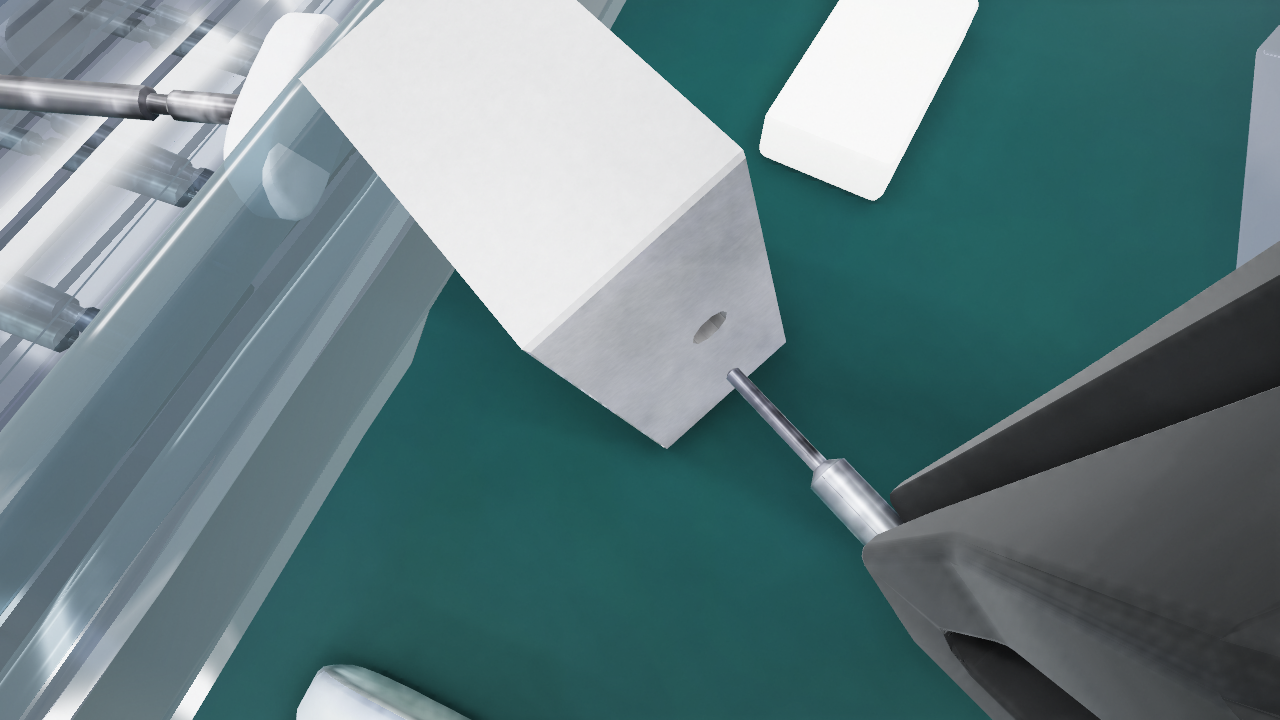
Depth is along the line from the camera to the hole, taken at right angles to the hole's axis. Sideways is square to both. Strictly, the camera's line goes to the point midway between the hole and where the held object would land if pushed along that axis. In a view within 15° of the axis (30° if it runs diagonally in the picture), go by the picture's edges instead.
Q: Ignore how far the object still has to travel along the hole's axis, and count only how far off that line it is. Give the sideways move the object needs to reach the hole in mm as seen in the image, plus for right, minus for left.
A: +2.2 mm

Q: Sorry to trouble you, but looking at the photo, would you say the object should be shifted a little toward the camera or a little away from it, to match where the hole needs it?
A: toward
